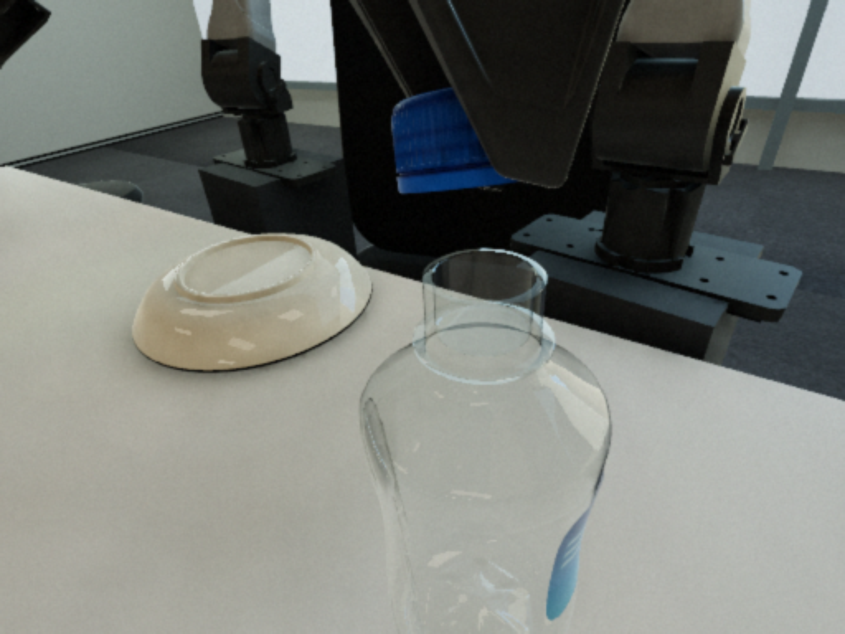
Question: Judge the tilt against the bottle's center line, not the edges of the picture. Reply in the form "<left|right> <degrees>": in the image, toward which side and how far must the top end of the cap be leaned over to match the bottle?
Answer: right 5
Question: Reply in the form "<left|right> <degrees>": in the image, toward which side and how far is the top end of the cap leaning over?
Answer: left 5
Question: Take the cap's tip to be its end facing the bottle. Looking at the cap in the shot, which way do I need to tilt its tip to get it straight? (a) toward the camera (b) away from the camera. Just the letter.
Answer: b
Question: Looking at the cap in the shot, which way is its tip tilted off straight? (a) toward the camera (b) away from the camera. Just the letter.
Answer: a
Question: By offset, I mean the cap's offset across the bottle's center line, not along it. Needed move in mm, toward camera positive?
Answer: 5.3 mm
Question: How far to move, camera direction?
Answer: 5.3 mm toward the camera.
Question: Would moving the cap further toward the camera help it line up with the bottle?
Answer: Yes
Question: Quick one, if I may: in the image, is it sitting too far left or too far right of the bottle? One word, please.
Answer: left
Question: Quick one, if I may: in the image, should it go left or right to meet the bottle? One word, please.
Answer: right
